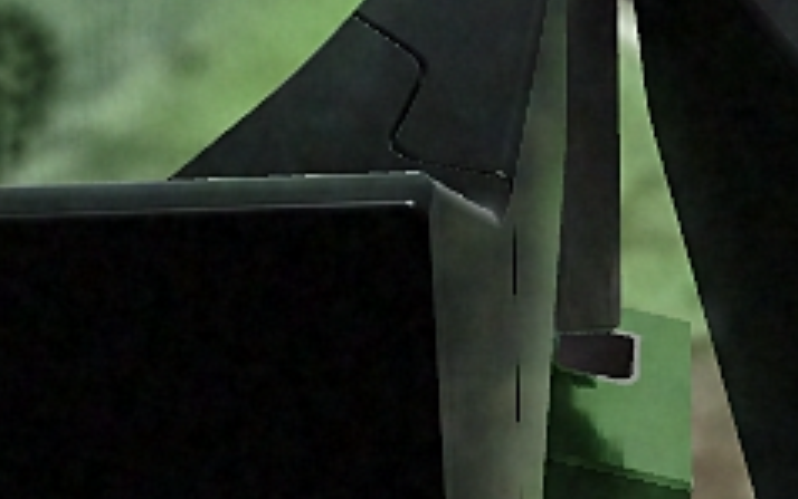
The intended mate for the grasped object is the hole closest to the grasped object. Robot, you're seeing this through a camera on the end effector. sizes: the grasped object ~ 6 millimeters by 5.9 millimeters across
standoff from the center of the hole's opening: 5.5 mm
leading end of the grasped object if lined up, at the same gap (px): (606, 297)
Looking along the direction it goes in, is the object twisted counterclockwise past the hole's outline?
Yes.
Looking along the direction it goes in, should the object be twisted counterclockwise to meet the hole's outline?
No.
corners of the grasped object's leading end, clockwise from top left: (545, 299), (613, 295), (624, 336), (553, 341)
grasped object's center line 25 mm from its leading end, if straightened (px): (633, 51)
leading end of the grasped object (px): (584, 317)
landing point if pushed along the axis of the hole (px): (574, 372)
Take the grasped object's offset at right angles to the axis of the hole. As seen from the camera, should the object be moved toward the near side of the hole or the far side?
far
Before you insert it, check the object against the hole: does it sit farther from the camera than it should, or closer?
Closer
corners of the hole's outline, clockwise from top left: (562, 321), (634, 337), (632, 382), (555, 365)
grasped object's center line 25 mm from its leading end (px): (579, 49)
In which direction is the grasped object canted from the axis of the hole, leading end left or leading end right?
right
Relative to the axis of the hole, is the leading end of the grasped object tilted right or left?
right
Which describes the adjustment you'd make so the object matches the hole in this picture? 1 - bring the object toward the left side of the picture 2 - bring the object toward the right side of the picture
2
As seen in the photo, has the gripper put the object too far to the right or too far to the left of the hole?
It has put it too far to the left.
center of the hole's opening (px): (596, 351)
